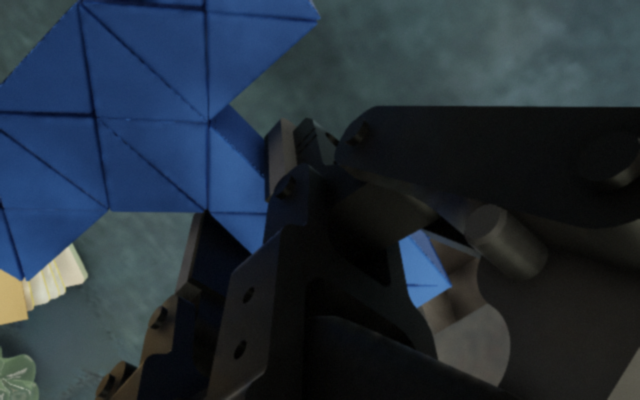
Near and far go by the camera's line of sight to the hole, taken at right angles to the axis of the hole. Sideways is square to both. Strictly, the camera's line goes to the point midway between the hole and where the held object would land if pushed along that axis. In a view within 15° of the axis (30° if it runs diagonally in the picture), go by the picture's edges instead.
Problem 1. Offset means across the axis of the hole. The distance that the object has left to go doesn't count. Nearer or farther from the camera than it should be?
nearer
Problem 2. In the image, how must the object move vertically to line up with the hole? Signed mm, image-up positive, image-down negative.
+17.4 mm
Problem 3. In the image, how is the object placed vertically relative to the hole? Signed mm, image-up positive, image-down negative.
-17.4 mm
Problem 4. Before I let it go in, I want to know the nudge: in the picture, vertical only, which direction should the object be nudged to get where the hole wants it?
Up
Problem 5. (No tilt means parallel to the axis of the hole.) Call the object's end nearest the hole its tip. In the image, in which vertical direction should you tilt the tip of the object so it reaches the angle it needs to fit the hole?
Up
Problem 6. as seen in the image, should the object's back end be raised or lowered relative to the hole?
it should be lowered.
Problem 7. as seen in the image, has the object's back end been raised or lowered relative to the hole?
it's been raised.
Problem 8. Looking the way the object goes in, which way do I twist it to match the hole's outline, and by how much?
Clockwise, 2.6°
